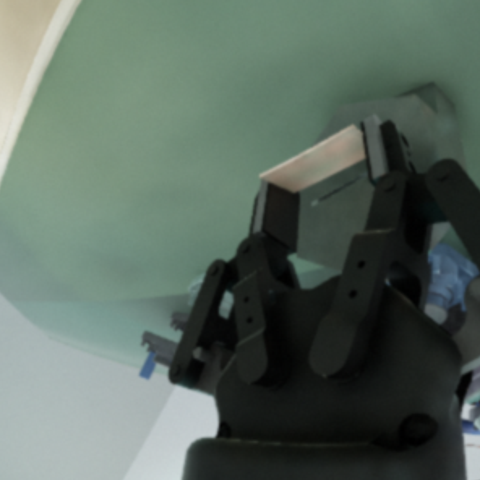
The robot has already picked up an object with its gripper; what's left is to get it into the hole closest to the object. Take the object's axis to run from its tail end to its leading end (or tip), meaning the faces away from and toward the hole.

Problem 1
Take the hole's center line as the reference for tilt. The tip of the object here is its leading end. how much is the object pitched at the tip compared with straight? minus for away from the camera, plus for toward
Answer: -7.5°
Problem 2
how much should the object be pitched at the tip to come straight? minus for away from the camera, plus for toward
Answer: +7.5°
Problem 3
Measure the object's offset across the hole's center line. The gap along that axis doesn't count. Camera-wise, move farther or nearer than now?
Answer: Farther
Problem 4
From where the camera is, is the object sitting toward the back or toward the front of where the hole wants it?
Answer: front
